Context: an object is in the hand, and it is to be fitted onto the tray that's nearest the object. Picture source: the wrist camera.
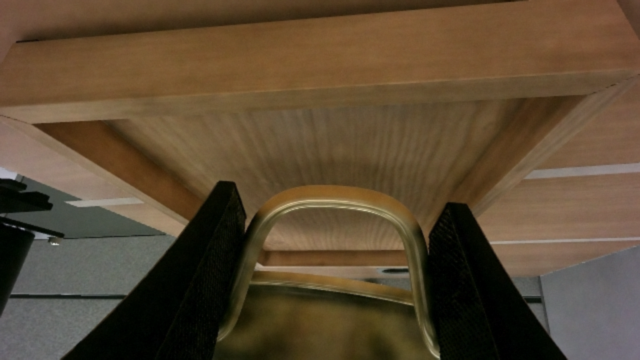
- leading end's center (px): (327, 278)
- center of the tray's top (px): (325, 234)
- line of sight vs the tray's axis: 75°
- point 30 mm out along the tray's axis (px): (325, 286)
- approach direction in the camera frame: [0.02, -0.91, 0.41]
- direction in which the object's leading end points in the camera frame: [0.11, -0.82, 0.56]
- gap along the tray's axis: 25.7 mm
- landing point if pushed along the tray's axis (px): (328, 234)
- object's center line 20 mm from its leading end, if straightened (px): (327, 316)
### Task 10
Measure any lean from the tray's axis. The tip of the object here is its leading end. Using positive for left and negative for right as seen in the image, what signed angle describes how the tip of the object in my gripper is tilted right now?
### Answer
-5°
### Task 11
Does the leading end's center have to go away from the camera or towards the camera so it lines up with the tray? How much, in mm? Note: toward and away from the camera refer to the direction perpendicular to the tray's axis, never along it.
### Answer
Can't tell exactly from this view: probably between 6.0 mm towards and 5.0 mm away. I'd look again from closer, or from another side.
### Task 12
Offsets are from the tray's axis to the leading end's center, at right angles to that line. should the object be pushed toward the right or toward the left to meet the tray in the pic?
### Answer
toward the left
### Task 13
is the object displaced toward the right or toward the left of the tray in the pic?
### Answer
toward the right
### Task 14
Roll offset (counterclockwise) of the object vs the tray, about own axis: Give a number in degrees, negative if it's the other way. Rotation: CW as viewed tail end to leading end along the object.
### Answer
-8
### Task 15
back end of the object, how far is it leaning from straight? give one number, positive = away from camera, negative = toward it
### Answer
-10°
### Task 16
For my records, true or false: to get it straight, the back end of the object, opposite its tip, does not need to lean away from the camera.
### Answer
False
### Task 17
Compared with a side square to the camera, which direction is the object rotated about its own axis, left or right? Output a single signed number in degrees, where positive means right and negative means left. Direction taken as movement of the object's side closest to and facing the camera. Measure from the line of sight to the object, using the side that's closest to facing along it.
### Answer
2
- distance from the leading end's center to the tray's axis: 2.1 mm
